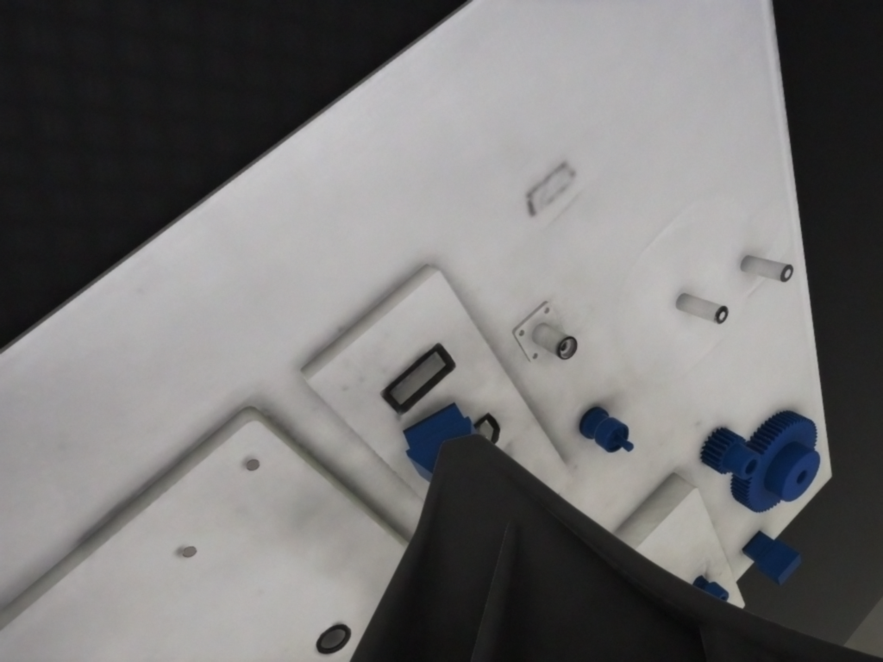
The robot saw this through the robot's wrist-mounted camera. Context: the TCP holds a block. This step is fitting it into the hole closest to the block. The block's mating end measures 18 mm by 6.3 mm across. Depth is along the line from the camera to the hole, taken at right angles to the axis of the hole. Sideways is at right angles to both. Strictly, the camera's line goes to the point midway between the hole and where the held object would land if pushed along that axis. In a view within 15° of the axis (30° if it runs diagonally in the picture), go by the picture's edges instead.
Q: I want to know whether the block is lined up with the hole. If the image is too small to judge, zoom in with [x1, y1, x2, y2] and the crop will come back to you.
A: [320, 300, 510, 490]
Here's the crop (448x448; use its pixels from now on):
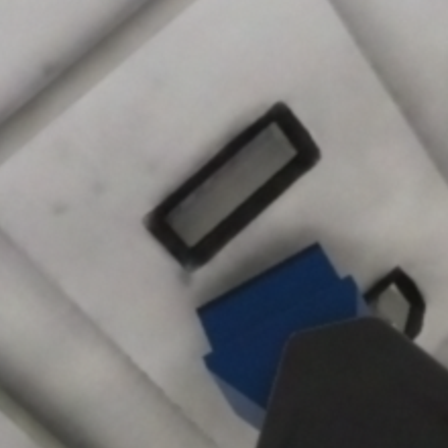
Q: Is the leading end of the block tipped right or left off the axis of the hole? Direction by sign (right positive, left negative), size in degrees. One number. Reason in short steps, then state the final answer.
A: Leading end at [266, 291]
10 mm back along its center line: [290, 339]
If it were straight, that would be at [302, 330]
The difference has a component of 14.8 px left
At about 8.19 px/mm, that's 14.8 / 8.19 = 1.8 mm
Its back end leans asin(1.8 / 10) = 10° that way, so its leading end points right
So: 10
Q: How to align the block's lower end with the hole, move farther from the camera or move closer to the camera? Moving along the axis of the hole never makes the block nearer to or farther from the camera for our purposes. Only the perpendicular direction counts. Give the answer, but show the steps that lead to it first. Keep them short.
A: Leading end at [266, 291], hole at [233, 186]
Gap along the axis ≈ 7.5 mm
Pushed straight in, it lands at [241, 264]
Its miss has a component of 61.4 px farther from the camera
Scale that way ≈ 5.95 px/mm
Offset = 61.4 / 5.95 = 10.3 mm
So: closer
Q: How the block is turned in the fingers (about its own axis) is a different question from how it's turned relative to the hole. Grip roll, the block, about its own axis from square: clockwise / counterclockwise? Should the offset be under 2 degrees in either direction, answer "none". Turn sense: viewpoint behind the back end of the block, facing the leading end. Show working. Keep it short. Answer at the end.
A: Across its leading end, its midline runs from [205, 325] to [326, 257]
Square in the fingers, that would run from [209, 331] to [322, 251]
So it's rolled about 8° clockwise
So: clockwise
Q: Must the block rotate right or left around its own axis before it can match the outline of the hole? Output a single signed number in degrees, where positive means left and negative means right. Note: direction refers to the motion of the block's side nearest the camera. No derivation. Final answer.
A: 8
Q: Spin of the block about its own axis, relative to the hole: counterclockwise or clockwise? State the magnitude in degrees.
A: 8 degrees clockwise
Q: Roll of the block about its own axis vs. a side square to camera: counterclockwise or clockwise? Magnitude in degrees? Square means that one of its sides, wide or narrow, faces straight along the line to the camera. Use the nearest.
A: 2 degrees counterclockwise
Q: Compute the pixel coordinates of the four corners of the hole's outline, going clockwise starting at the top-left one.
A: [162, 218], [274, 120], [300, 156], [192, 252]
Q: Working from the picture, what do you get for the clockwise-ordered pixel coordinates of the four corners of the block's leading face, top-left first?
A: [195, 309], [318, 241], [334, 273], [214, 340]
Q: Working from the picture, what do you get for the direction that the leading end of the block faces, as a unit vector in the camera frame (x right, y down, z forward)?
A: [-0.31, -0.44, 0.84]
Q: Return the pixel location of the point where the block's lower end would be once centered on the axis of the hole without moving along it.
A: [258, 210]
